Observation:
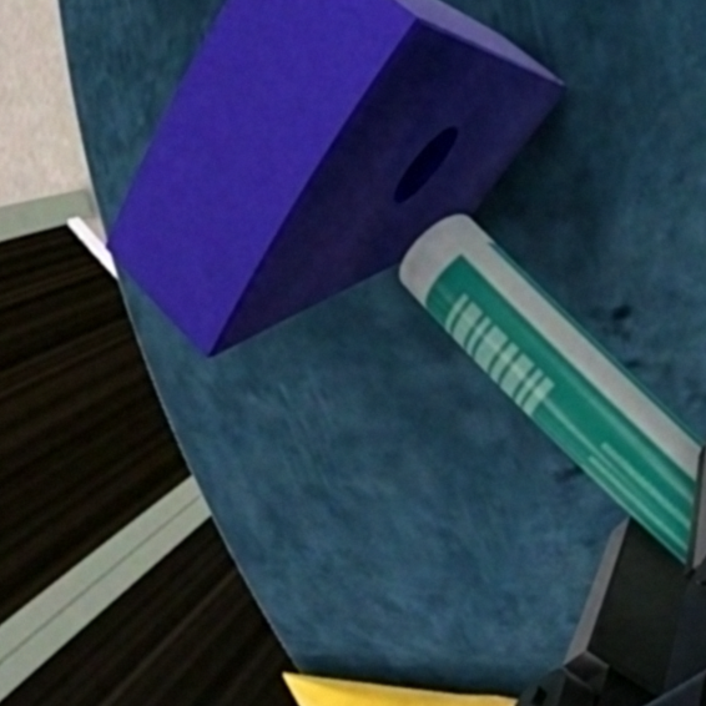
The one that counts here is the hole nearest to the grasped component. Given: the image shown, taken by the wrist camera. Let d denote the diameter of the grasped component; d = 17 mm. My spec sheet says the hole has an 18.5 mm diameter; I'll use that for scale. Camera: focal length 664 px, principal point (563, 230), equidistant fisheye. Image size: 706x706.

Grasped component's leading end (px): (434, 249)
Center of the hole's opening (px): (426, 165)
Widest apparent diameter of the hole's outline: 98 px
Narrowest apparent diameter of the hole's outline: 24 px
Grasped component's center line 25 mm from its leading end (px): (529, 345)
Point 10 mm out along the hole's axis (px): (466, 198)
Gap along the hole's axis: 11.8 mm
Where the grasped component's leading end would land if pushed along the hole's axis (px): (386, 208)

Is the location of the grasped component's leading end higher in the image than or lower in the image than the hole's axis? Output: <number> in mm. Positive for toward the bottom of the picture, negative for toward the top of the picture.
11.0

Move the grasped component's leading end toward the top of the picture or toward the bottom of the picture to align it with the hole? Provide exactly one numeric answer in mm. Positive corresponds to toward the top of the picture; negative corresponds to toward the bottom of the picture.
11.0

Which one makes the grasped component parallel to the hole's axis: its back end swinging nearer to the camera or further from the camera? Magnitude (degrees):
Further, 14.8 degrees

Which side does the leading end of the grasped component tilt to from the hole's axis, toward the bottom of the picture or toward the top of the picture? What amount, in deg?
Up, 5.2 degrees

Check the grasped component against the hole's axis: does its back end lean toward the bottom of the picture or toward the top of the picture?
Down
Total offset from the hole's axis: 11.2 mm
